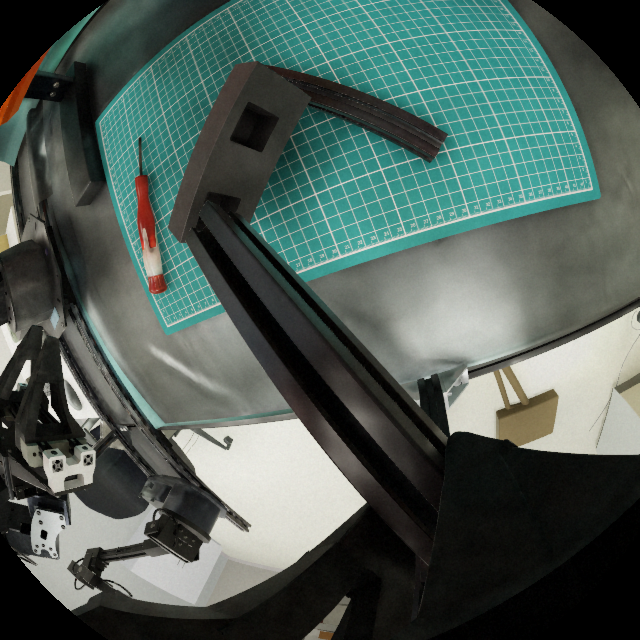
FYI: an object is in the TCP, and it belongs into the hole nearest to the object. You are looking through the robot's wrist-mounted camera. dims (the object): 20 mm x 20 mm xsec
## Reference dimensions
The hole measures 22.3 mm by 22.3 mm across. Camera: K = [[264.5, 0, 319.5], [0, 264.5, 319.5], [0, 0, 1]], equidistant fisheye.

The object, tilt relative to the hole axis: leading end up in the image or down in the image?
Up
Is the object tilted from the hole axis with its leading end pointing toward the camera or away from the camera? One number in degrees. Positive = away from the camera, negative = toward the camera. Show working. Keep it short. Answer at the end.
Leading end at [213, 227]
50 mm back along its center line: [269, 301]
If it were straight, that would be at [283, 289]
The difference has a component of 1.9 px toward the camera
At about 1.76 px/mm, that's 1.9 / 1.76 = 1.1 mm
Its tail end leans asin(1.1 / 50) = 1° that way, so its leading end points away from the camera
=> 1
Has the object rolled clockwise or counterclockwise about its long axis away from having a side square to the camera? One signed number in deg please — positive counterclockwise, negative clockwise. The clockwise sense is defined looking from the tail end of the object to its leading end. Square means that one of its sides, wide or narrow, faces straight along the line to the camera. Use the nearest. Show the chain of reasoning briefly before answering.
Across its leading end, its midline runs from [202, 246] to [225, 207]
Square to the camera, that would run from [195, 241] to [231, 213]
So it's rolled about 27° counterclockwise
=> 27
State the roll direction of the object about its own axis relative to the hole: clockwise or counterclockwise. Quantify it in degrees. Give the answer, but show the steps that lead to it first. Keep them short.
Across its leading end, its midline runs from [202, 246] to [225, 207]
Matched to the hole, that would run from [205, 246] to [221, 206]
So it's rolled about 10° clockwise
=> Clockwise, 10°
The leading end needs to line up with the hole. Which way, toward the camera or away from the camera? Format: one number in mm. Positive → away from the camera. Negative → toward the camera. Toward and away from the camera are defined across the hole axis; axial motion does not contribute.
15.9
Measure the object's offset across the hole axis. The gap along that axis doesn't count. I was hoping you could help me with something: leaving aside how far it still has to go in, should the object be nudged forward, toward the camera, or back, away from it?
back
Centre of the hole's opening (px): [218, 213]
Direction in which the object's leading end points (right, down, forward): [-0.60, -0.68, 0.41]
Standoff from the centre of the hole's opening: 26.8 mm
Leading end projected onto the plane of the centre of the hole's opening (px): [191, 207]
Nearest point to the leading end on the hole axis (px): [242, 233]
